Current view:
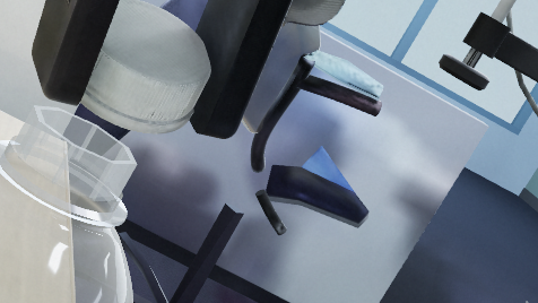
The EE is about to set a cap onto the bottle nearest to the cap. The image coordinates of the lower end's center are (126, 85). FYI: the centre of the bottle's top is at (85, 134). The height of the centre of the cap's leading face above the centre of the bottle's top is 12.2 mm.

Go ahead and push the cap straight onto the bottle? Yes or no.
No. Tilt the cap's rear end 22.1° away from the viewer, pivoting on its lower end. Move the cap 2.3 mm to the left and 3.5 mm toward the viewer. Then guide it straight on.
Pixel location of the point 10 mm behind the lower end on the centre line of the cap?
(145, 47)
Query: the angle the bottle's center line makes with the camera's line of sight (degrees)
75.6°
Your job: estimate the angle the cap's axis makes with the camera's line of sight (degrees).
56.9°
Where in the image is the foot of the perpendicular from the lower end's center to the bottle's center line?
(114, 82)
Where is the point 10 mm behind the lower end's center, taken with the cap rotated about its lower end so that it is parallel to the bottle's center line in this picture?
(150, 42)
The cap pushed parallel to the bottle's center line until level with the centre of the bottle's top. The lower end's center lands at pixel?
(97, 136)
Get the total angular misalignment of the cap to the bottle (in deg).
22.2°
